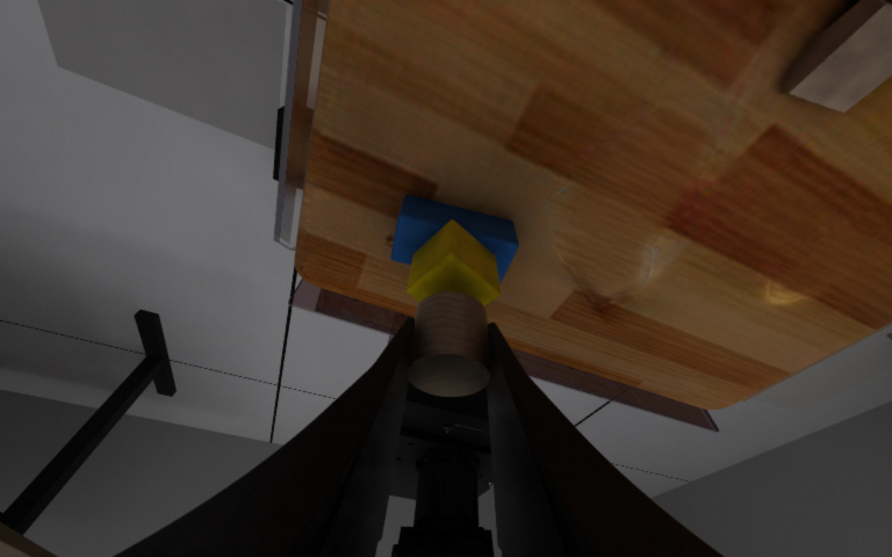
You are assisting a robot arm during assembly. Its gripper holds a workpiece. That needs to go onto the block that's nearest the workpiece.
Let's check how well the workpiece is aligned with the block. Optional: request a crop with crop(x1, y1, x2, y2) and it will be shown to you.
crop(340, 190, 560, 410)
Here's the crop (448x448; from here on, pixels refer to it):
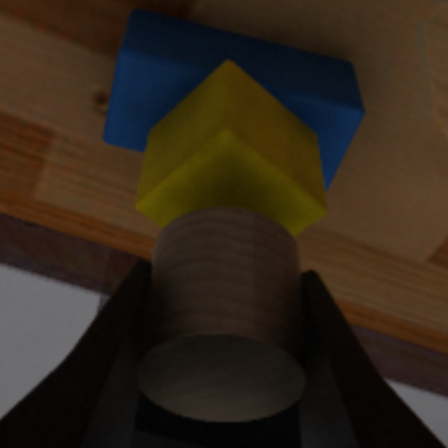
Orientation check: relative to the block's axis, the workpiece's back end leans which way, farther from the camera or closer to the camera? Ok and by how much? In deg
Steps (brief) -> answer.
Leading end at [226, 256]
20 mm back along its center line: [222, 338]
If it were straight, that would be at [223, 334]
The difference has a component of 5.1 px farther from the camera
At about 3.33 px/mm, that's 5.1 / 3.33 = 1.5 mm
Its back end leans asin(1.5 / 20) = 4° that way, so its leading end points closer to the camera
So: 4 degrees farther
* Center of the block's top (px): [230, 212]
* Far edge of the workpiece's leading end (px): [225, 300]
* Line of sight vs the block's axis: 42 degrees
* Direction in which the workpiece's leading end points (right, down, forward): [0.05, -0.69, 0.72]
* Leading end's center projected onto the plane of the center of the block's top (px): [227, 212]
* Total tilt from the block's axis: 4 degrees
